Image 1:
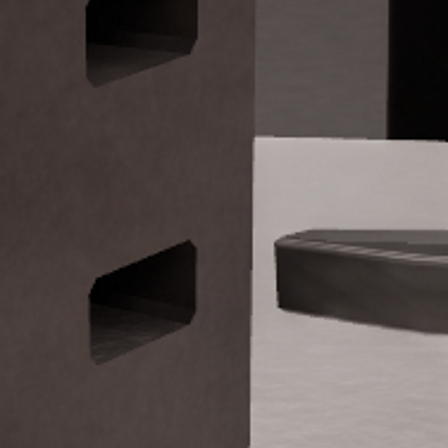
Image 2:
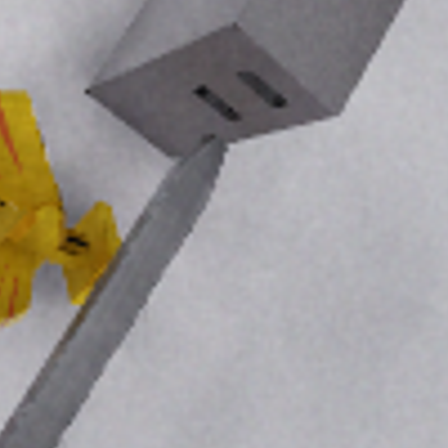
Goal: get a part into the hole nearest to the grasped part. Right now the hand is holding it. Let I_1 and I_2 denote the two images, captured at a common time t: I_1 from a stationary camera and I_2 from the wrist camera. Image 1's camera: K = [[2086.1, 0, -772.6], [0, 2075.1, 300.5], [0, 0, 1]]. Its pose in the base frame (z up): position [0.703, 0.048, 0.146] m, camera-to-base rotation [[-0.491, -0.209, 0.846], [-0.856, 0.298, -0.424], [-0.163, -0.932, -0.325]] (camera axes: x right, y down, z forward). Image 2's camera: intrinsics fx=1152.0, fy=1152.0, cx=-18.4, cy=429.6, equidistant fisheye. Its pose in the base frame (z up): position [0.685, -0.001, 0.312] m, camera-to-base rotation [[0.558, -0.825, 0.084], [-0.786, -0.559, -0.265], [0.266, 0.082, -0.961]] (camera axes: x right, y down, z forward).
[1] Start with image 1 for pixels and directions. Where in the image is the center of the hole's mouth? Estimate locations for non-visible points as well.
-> (143, 302)
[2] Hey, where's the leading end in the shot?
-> (289, 269)
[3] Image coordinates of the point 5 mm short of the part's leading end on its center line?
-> (360, 274)
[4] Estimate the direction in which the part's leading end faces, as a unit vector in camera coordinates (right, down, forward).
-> [-0.44, -0.07, 0.89]
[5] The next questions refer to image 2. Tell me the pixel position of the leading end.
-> (217, 140)
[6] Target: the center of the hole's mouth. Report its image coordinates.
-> (217, 103)
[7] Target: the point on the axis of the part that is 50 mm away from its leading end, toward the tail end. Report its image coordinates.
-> (101, 323)
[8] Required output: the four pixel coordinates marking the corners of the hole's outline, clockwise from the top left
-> (191, 90), (204, 85), (243, 117), (229, 121)
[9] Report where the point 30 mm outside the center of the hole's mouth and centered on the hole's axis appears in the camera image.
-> (148, 213)
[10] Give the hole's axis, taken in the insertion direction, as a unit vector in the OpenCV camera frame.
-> [0.53, -0.84, 0.08]
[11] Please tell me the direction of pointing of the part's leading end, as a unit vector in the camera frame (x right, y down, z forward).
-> [0.53, -0.82, 0.23]
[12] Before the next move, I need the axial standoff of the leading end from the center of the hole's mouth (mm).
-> 8.2 mm
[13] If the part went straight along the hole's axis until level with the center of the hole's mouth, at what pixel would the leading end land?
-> (235, 111)
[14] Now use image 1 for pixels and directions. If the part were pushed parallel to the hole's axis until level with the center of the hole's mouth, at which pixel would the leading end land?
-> (175, 247)
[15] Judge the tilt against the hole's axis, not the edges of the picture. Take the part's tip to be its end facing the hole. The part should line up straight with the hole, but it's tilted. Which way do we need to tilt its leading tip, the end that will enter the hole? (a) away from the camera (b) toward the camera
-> b
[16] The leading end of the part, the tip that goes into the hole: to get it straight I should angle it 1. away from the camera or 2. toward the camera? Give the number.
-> 2
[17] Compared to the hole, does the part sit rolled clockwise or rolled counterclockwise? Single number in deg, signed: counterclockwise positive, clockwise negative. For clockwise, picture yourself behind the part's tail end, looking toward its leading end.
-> -6
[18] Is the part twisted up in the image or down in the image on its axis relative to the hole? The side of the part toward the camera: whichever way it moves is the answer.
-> Up
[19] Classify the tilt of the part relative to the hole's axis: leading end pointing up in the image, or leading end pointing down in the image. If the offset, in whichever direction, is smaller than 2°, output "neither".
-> Down
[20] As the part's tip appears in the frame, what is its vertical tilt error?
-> Tip tilted down
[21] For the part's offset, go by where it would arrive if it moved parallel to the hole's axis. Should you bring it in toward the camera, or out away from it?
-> In toward the camera
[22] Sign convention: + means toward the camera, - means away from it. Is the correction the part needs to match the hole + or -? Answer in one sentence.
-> The correction is +.
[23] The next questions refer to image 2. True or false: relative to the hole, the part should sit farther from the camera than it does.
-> True
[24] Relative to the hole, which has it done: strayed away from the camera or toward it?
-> toward
